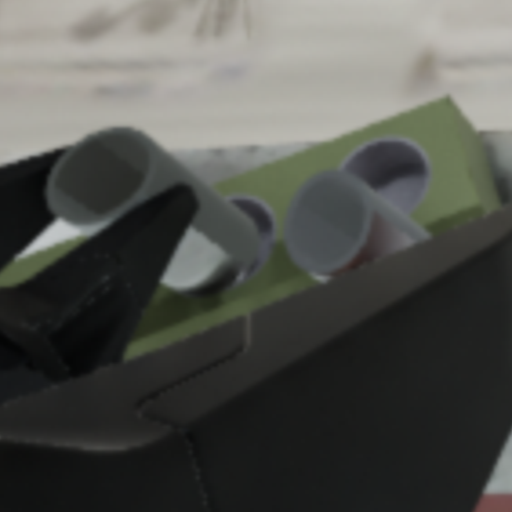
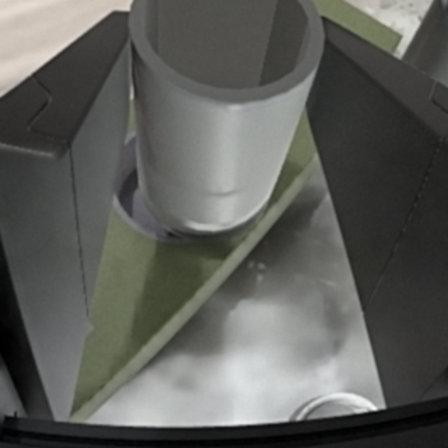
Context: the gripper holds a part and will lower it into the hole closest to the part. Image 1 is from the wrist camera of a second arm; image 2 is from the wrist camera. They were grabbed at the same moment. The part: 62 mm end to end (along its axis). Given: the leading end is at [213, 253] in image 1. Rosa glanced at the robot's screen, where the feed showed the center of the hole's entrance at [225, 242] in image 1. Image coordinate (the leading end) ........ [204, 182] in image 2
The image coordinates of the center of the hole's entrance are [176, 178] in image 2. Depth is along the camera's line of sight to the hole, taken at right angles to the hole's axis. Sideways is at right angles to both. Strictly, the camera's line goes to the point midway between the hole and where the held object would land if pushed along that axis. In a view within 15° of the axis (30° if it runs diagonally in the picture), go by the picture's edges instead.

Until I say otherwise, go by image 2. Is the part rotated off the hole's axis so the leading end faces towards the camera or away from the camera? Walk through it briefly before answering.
Leading end at [204, 182]
50 mm back along its center line: [221, 65]
If it were straight, that would be at [219, 74]
The difference has a component of 9.0 px away from the camera
At about 4.36 px/mm, that's 9.0 / 4.36 = 2.1 mm
Its rear end leans asin(2.1 / 50) = 2° that way, so its leading end points towards the camera
=> towards

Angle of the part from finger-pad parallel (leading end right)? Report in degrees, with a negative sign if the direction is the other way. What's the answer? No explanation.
2

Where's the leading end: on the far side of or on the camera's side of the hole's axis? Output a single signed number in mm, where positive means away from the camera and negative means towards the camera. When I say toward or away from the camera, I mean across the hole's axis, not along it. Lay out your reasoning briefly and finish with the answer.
Image 2: leading end at [204, 182], hole at [176, 178]
Image 1: leading end at [213, 253], hole at [225, 242]
Let g be the gap along the axis, d the offset away from image 2's camera, and s the offset to the right in image 2
s ≈ 7.6 mm
In image 2 it looks -0.9 mm out along the axis: 0.41 g + 0.91 d - 0.05 s = -0.9
In image 1 it looks 0.8 mm out along the axis: 0.64 g - 0.77 s = 0.8
Solving: g = 10.4 mm, d = -5.3 mm
=> -5.3
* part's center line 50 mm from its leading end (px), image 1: [127, 191]
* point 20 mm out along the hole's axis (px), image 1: [193, 221]
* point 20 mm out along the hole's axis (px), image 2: [177, 146]
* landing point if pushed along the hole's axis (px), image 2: [202, 197]
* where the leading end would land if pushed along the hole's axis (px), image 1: [229, 263]

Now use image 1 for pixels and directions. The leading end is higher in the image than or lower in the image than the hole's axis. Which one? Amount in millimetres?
lower, 5.3 mm

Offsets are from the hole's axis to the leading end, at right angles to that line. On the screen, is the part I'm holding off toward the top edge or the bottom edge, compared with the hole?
bottom

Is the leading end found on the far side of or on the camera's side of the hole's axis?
camera's side

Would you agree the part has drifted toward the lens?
Yes
